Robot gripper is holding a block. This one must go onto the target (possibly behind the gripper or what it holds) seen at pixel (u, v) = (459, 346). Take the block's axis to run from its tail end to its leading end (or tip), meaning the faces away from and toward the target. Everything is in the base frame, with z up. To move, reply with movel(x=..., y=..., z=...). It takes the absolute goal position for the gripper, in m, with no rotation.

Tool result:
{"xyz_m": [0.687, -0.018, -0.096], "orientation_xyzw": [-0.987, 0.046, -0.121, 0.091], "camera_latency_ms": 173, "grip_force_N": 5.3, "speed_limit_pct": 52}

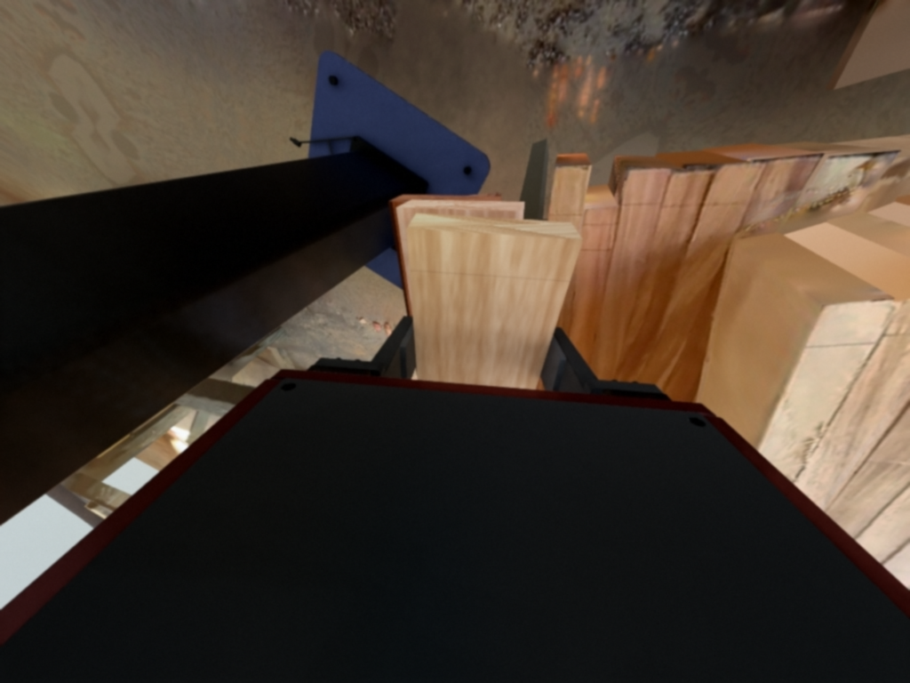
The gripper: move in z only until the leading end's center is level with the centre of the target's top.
movel(x=0.687, y=-0.018, z=-0.118)
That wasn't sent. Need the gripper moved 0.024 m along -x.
movel(x=0.663, y=-0.018, z=-0.096)
